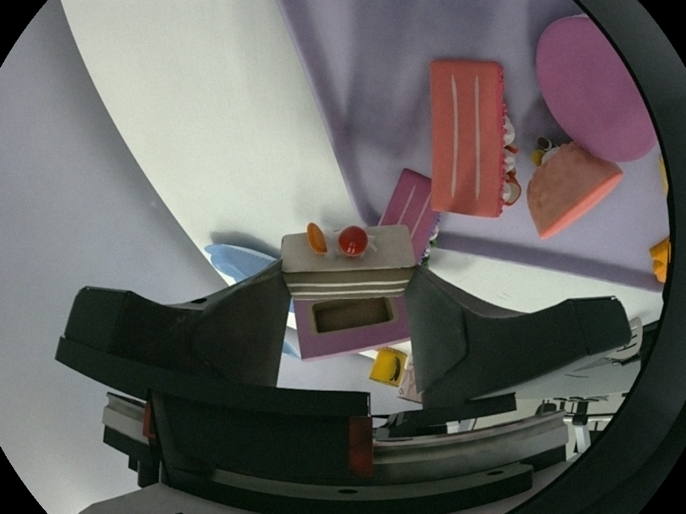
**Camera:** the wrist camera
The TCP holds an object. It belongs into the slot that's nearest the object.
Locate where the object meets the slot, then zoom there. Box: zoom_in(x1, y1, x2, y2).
zoom_in(260, 210, 440, 390)
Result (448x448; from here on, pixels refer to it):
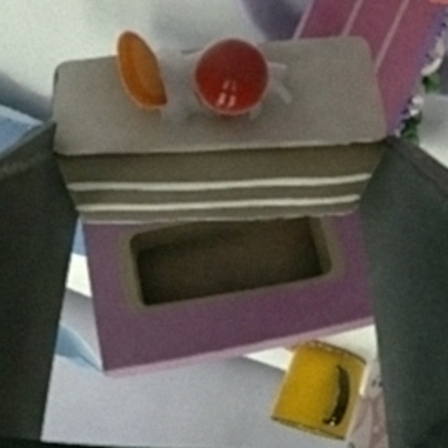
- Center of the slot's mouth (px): (230, 253)
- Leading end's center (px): (213, 173)
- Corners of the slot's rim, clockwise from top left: (126, 232), (313, 195), (334, 272), (140, 312)
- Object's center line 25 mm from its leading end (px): (215, 119)
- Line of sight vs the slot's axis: 16°
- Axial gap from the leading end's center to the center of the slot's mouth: 75 mm
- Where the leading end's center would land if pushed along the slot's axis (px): (215, 257)
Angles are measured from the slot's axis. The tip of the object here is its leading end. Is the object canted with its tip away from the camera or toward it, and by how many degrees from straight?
Tip toward the camera, 3°
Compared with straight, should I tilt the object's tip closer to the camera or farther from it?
Farther from the camera.
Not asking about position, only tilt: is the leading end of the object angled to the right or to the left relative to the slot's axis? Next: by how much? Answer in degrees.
1° left
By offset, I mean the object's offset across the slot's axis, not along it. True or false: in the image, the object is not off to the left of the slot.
False
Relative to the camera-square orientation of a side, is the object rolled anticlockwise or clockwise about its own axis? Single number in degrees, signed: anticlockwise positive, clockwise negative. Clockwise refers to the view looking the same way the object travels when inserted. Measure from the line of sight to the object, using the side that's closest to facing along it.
+6
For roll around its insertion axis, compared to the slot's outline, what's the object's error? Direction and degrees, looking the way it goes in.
Clockwise 8°
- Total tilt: 3°
